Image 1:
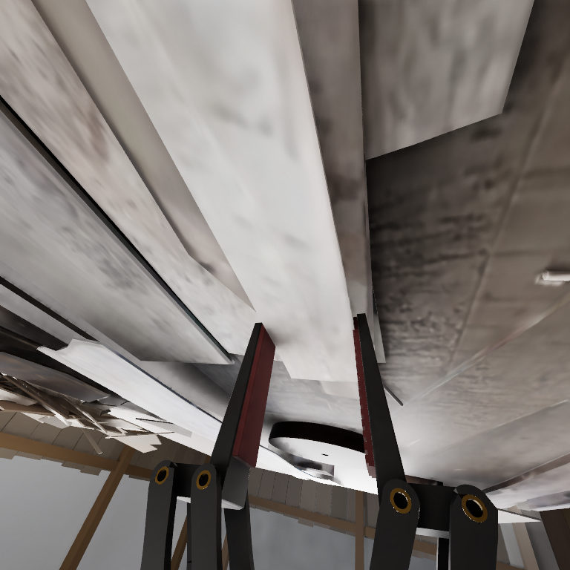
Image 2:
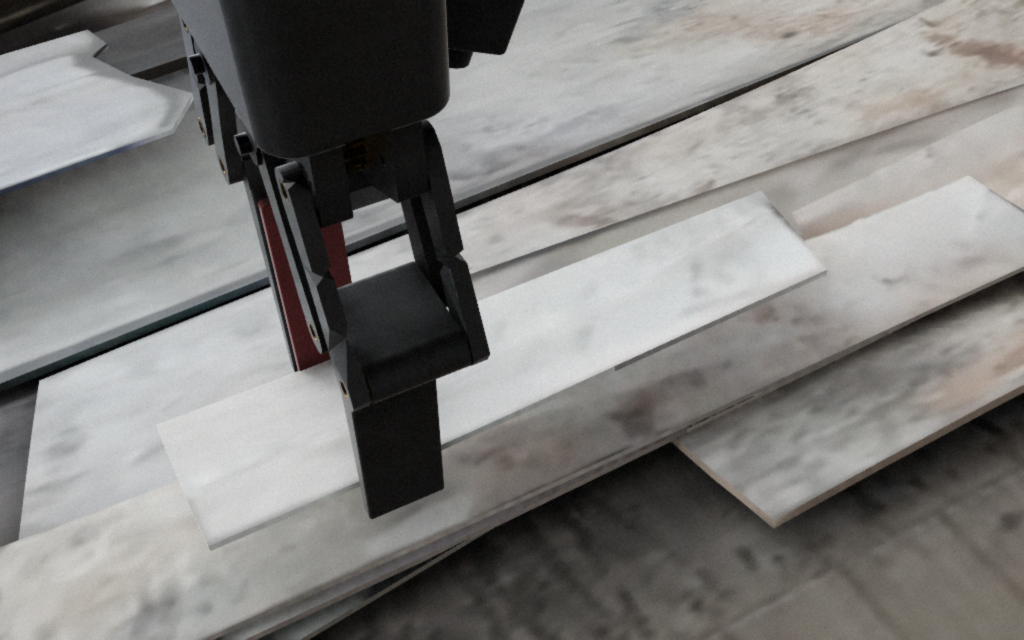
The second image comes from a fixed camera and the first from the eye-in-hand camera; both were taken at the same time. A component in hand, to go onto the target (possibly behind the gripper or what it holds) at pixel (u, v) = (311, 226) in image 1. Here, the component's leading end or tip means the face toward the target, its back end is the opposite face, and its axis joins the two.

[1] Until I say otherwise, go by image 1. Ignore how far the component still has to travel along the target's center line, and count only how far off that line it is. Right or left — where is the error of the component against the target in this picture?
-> Left
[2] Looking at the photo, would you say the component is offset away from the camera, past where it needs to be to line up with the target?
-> Yes
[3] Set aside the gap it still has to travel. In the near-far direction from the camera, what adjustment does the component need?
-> Move it nearer the camera.
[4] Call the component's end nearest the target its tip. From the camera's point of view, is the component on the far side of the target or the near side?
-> The far side
